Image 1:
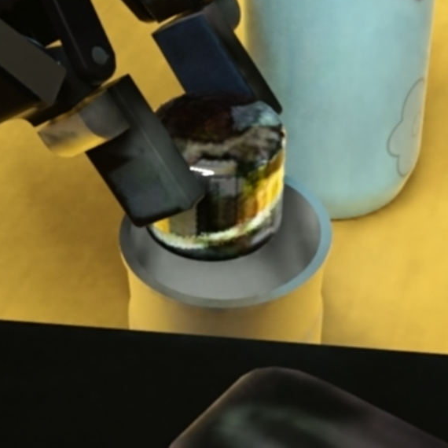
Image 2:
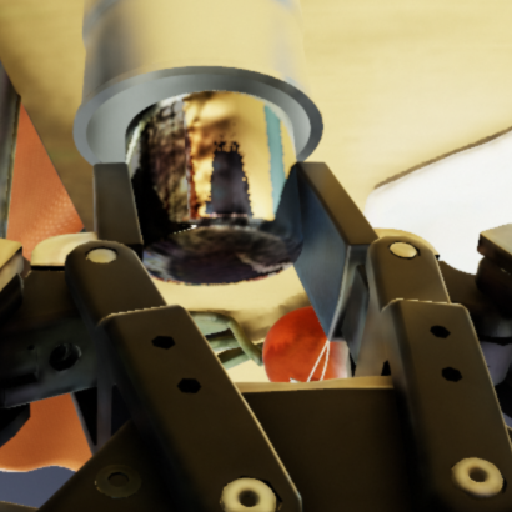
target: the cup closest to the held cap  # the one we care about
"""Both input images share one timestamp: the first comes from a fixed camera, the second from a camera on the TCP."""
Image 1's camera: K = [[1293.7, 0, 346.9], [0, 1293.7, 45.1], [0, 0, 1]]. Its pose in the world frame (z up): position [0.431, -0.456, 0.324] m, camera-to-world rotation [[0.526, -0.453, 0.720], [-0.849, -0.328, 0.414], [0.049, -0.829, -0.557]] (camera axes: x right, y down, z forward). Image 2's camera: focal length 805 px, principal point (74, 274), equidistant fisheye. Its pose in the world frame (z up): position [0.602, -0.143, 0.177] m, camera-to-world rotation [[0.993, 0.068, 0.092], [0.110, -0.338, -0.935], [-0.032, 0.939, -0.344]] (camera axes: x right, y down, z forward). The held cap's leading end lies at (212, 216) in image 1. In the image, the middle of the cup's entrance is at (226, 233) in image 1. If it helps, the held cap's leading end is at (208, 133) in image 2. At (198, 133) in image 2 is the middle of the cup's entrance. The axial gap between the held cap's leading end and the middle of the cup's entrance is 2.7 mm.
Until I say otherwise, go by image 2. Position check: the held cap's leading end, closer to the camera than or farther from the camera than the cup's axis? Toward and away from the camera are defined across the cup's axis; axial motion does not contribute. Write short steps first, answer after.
Image 2: leading end at (208, 133), cup at (198, 133)
Image 1: leading end at (212, 216), cup at (226, 233)
Let g be the gap along the axis, d the offset away from image 2's camera, and s the offset to the right in image 2
s ≈ 2.4 mm
In image 2 it looks -0.1 mm out along the axis: 0.86 g + 0.5 d = -0.1
In image 1 it looks -3.7 mm across the axis (right is positive): 0.94 d + 0.35 s = -3.7
Solving: g = 2.7 mm, d = -4.8 mm
Answer: closer
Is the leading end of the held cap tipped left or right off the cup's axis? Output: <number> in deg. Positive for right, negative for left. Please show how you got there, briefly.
Leading end at (208, 133)
30 mm back along its center line: (215, 258)
If it were straight, that would be at (214, 258)
The difference has a component of 1.4 px right
At about 4.79 px/mm, that's 1.4 / 4.79 = 0.3 mm
Its rear end leans asin(0.3 / 30) = 1° that way, so its leading end points left
Answer: -1
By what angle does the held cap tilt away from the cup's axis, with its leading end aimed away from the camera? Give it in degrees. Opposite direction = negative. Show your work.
Leading end at (208, 133)
30 mm back along its center line: (215, 258)
If it were straight, that would be at (214, 258)
The difference has a component of 0.2 px farther from the camera
At about 1.75 px/mm, that's 0.2 / 1.75 = 0.1 mm
Its rear end leans asin(0.1 / 30) = 0° that way
Answer: 0
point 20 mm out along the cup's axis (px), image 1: (226, 176)
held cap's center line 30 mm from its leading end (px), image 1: (212, 128)
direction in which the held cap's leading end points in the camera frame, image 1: [-0.05, 0.83, 0.55]
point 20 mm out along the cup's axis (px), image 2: (201, 212)
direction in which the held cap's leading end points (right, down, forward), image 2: [0.02, -0.94, 0.34]
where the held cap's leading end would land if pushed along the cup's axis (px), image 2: (208, 122)
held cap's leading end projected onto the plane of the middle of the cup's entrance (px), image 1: (212, 223)
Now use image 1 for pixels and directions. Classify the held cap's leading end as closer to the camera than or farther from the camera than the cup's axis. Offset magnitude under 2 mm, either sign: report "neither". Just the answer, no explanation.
farther
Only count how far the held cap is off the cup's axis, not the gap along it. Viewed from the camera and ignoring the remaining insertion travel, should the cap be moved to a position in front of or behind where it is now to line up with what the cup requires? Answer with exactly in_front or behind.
in_front
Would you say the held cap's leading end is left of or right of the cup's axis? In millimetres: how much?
left, 3.6 mm
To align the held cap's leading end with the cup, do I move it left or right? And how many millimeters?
right, 3.6 mm
